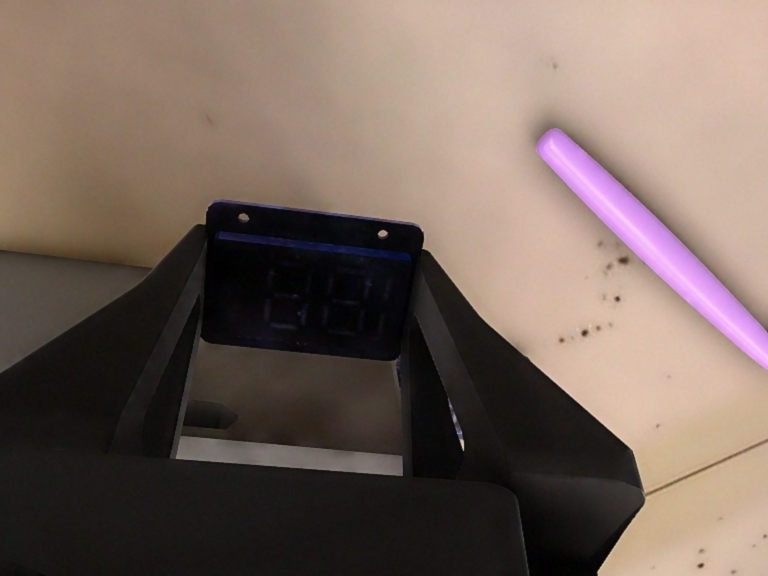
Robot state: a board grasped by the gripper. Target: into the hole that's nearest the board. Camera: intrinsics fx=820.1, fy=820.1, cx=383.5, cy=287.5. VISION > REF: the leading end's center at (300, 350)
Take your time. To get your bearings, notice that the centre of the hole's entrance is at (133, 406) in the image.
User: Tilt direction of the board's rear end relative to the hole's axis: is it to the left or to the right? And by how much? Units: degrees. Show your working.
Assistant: Leading end at (300, 350)
30 mm back along its center line: (316, 226)
If it were straight, that would be at (319, 223)
The difference has a component of 2.9 px to the left
At about 4.95 px/mm, that's 2.9 / 4.95 = 0.6 mm
Its rear end leans asin(0.6 / 30) = 1° that way, so its leading end points to the right
Answer: 1° left

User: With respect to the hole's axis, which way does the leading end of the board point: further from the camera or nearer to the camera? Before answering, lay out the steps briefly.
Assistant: If it were straight, the board would be seen about 60° from end-on
It's seen about 57° from end-on
Its rear end leans 60 - 57 = 3° nearer to the camera, so its leading end points further from the camera
Answer: further

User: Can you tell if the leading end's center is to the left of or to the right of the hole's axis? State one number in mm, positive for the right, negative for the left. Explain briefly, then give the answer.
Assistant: Leading end at (300, 350), hole at (133, 406)
Gap along the axis ≈ 18.1 mm
Pushed straight in, it lands at (290, 419)
Its miss has a component of 157.4 px to the right
Scale that way ≈ 4.55 px/mm
Offset = 157.4 / 4.55 = 34.6 mm
Answer: 34.6

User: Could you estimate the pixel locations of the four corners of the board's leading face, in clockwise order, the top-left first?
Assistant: (200, 339), (397, 359), (398, 362), (199, 342)

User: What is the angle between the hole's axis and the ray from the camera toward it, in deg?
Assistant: 56

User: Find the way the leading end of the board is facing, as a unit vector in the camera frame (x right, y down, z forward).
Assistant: [-0.16, 0.87, 0.46]
